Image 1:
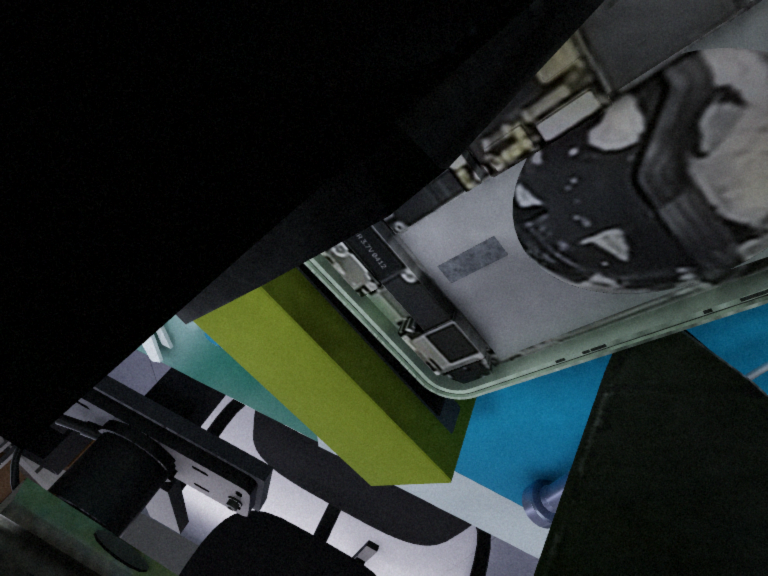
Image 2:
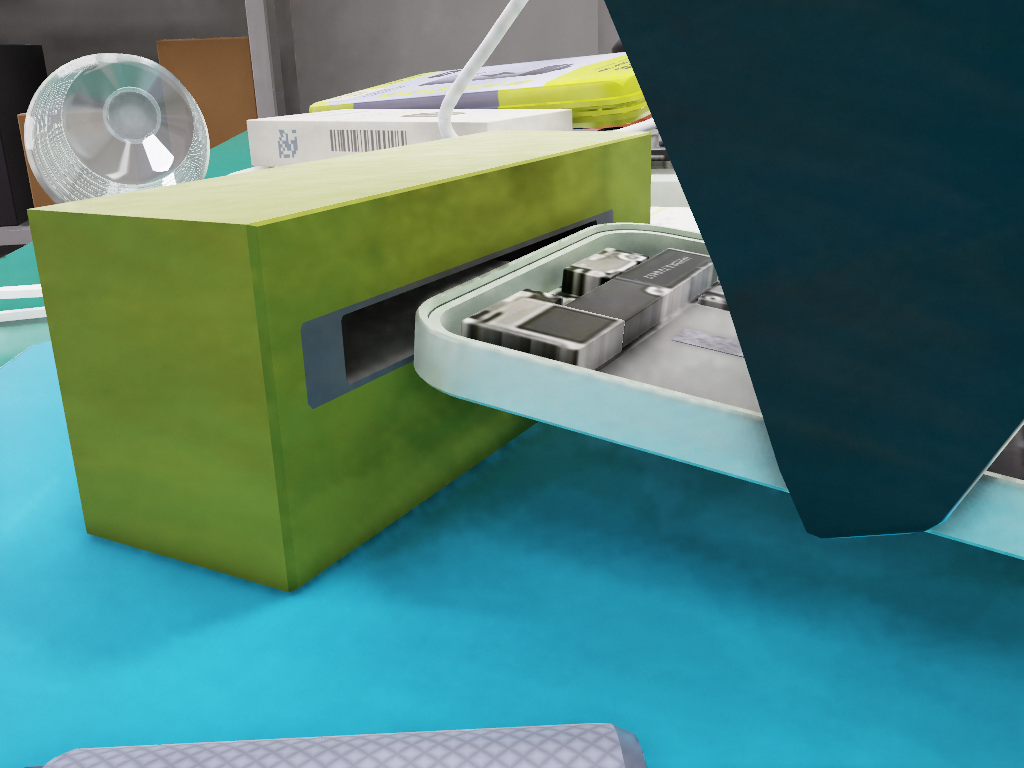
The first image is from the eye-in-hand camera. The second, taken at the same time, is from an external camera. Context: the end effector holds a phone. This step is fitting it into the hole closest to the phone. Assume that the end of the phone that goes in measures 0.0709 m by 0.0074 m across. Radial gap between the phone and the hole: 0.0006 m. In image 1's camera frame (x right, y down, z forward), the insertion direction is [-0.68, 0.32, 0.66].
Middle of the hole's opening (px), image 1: [368, 324]
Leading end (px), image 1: [367, 317]
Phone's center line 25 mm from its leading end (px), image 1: [438, 280]
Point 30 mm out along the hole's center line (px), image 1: [451, 290]
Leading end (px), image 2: [516, 280]
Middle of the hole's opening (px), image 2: [495, 286]
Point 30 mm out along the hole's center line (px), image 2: [689, 305]
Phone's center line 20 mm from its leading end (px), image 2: [641, 308]
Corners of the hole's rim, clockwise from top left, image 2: [340, 316], [597, 219], [597, 267], [346, 385]
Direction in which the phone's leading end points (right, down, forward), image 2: [-0.88, -0.24, 0.42]
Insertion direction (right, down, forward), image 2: [-0.87, -0.13, 0.47]
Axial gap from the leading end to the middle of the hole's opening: 2 mm
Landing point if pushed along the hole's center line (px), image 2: [503, 279]
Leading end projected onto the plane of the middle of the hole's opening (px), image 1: [361, 320]
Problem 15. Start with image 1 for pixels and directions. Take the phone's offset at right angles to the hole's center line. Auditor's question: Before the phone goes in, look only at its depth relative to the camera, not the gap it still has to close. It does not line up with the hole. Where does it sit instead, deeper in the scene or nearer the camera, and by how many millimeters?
Nearer the camera, 2 mm
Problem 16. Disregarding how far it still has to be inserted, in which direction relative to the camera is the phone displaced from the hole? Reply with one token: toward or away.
toward
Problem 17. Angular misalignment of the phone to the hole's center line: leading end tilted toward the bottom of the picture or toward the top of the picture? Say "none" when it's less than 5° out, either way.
none
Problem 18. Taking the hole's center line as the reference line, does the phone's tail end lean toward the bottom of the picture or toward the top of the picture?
Up
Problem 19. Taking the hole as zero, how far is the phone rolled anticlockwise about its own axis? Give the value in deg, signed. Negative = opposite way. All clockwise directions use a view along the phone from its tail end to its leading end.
1
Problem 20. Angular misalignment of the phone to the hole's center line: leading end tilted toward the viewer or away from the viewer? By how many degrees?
6° toward
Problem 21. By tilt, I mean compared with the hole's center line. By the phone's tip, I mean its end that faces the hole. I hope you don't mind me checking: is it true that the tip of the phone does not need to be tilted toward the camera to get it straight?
Yes
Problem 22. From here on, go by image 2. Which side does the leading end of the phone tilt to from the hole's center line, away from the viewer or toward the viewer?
Toward
